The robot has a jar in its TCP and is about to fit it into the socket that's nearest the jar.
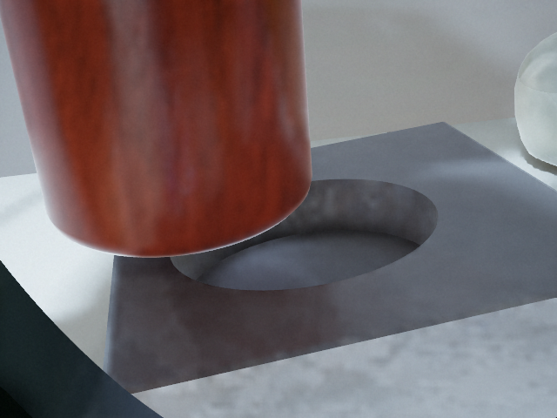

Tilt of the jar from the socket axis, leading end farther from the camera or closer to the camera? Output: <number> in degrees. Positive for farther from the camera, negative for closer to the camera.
6

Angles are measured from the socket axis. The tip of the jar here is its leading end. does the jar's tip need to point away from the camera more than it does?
no

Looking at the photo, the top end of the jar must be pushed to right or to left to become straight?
left

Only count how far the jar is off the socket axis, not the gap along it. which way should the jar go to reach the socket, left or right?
right

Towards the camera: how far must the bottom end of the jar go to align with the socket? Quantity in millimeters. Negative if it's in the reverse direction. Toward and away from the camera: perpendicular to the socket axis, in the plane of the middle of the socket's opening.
9.1

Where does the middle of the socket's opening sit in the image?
(301, 226)

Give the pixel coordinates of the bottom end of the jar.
(182, 197)

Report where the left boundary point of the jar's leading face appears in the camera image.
(56, 212)

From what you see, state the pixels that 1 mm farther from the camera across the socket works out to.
1.4

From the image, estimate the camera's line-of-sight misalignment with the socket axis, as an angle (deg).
68

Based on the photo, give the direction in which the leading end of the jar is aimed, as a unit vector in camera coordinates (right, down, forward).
[0.07, 0.89, 0.45]

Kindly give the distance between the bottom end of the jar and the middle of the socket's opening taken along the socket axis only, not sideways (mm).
11.3

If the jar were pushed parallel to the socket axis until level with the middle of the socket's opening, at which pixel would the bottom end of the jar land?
(190, 234)
